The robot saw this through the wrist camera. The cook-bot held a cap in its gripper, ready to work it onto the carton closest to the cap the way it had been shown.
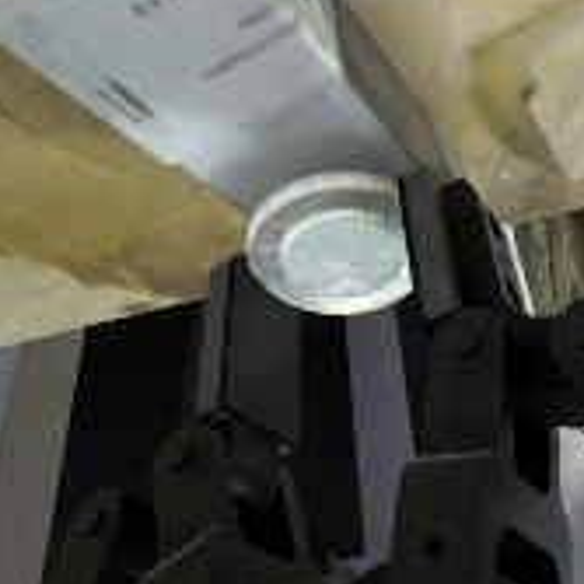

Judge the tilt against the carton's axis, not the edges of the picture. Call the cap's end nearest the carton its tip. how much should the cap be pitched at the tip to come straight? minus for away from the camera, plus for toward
+5°

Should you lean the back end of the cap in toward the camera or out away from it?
away

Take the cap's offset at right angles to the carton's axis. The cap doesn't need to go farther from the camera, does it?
No, it doesn't.

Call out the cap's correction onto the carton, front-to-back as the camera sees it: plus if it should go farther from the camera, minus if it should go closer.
-4 mm

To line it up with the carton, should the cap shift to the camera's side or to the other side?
the camera's side
